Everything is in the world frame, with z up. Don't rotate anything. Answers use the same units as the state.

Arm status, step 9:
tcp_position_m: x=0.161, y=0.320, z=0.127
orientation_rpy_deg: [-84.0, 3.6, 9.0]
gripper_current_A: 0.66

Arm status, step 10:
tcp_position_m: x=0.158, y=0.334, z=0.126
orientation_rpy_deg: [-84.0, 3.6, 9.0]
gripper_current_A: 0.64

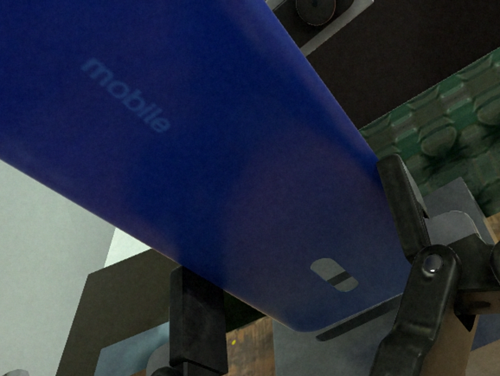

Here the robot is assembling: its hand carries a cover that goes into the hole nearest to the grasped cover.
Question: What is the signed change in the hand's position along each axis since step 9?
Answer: x=-0.003, y=0.014, z=-0.001
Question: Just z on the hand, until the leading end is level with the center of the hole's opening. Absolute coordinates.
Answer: x=0.158, y=0.334, z=0.113
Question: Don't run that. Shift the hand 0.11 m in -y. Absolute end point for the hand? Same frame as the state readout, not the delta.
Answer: x=0.158, y=0.224, z=0.126
